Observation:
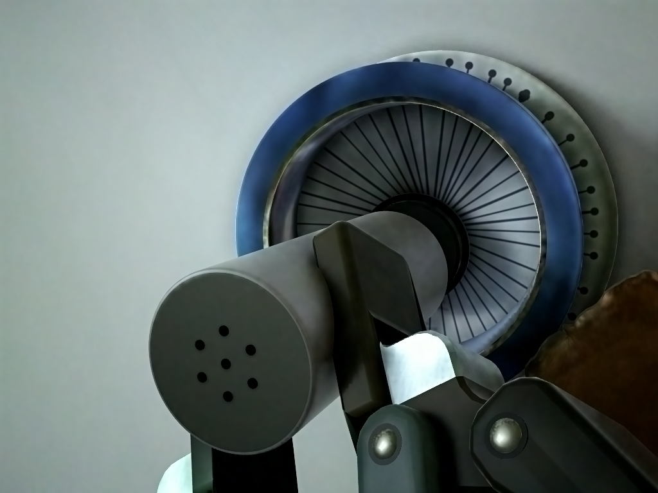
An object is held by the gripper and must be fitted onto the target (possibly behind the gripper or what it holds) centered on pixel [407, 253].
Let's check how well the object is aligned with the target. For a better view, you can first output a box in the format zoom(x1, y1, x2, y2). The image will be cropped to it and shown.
zoom(160, 70, 540, 450)
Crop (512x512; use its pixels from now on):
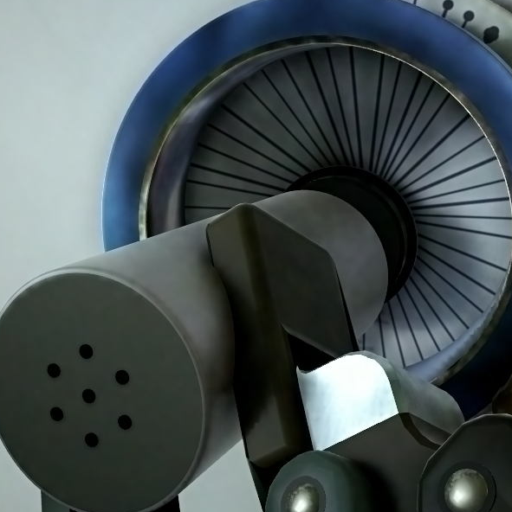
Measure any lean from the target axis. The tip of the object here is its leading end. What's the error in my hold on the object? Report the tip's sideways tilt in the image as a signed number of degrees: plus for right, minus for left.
6°
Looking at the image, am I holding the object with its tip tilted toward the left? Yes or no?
No
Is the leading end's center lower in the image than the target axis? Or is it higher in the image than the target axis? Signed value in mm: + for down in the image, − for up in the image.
0.5
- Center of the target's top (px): (334, 246)
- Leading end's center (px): (307, 271)
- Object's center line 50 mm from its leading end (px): (192, 337)
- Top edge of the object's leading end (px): (308, 190)
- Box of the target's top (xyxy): [267, 178, 403, 314]
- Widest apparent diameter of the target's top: 140 px
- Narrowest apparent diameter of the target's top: 132 px
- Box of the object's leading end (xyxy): [232, 190, 387, 351]
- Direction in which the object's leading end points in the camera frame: [0.41, -0.16, 0.90]
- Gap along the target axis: 25.3 mm
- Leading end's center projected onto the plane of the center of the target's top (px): (334, 249)
